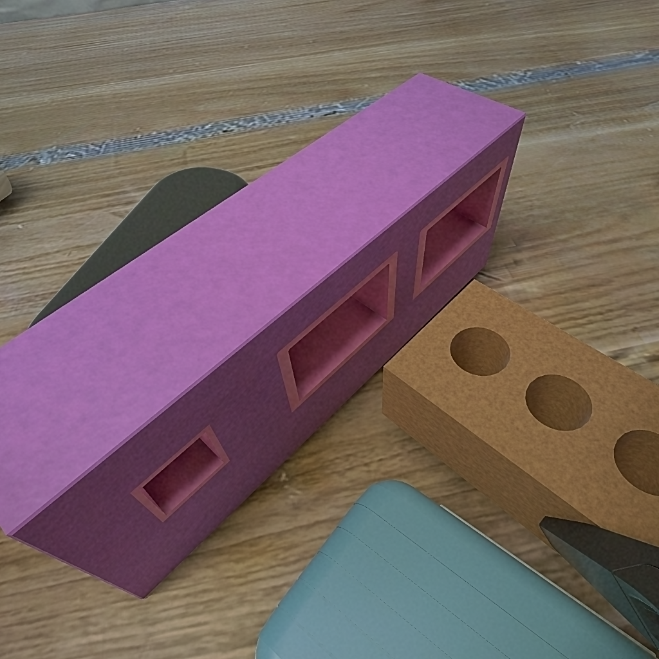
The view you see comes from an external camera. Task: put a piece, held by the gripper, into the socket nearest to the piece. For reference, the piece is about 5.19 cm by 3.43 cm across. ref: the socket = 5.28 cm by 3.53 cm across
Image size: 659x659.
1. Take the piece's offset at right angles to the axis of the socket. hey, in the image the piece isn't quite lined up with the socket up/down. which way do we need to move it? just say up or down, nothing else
down
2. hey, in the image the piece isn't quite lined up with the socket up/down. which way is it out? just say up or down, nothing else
up
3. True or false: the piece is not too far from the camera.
False
